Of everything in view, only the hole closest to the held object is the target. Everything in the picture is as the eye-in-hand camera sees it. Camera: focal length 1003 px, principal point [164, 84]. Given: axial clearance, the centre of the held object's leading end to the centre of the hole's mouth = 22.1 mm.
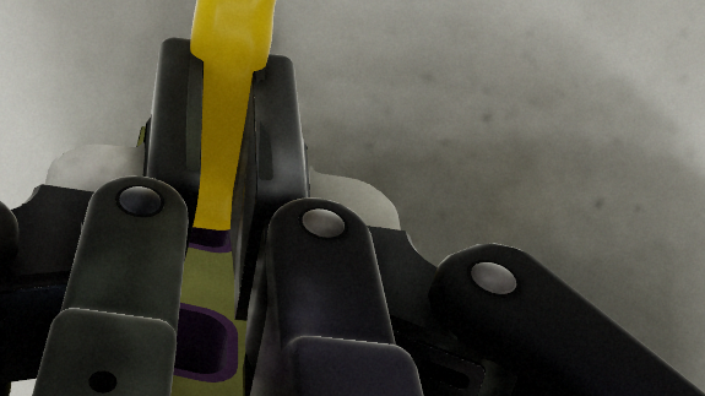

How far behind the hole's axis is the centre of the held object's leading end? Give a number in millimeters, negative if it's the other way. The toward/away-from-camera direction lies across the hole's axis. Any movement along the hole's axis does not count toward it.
3
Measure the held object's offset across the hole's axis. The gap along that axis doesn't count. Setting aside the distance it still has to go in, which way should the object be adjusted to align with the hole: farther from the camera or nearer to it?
Nearer
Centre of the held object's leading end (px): [206, 215]
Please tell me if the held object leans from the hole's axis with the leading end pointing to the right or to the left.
Right
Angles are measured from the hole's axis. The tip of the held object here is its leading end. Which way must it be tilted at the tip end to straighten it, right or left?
left
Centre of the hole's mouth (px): [177, 336]
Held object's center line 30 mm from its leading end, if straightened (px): [249, 48]
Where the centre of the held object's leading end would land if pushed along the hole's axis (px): [179, 325]
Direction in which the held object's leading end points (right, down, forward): [-0.08, 0.86, 0.50]
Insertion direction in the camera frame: [-0.20, 0.91, 0.36]
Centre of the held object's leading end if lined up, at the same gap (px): [205, 225]
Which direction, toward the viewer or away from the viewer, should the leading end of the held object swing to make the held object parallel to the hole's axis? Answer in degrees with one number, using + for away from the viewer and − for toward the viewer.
-9.3
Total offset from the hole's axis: 3 mm
